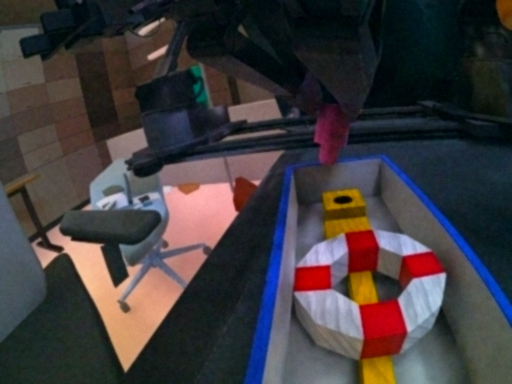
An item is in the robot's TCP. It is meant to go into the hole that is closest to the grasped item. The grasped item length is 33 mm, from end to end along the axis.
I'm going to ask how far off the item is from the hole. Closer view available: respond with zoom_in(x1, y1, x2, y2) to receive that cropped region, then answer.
zoom_in(270, 110, 410, 250)
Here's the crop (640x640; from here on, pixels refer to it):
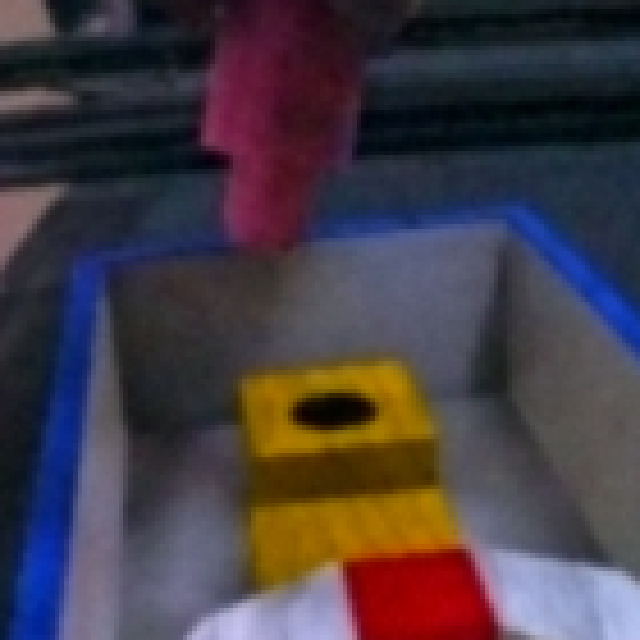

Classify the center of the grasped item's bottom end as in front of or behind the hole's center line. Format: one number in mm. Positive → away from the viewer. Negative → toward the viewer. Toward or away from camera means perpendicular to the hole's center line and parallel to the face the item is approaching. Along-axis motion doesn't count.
6.8

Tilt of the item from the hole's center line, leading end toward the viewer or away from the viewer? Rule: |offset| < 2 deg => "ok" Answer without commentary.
toward

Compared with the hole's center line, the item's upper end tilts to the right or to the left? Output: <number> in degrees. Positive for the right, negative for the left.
15

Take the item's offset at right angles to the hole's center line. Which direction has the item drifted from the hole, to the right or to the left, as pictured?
It has drifted to the left.

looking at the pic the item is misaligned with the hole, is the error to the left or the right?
to the left

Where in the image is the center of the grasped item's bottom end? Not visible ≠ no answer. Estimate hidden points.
[261, 245]

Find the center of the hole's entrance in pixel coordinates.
[333, 405]

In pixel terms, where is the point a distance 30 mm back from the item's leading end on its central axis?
[297, 4]

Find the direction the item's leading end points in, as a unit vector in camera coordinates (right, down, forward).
[-0.10, 0.94, 0.31]

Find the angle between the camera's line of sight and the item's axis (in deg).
81 deg

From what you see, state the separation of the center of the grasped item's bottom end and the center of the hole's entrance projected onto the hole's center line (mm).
19.2 mm

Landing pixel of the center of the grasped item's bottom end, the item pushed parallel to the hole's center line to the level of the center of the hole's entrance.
[274, 386]

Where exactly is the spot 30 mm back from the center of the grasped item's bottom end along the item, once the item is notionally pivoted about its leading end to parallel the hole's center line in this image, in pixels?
[231, 3]
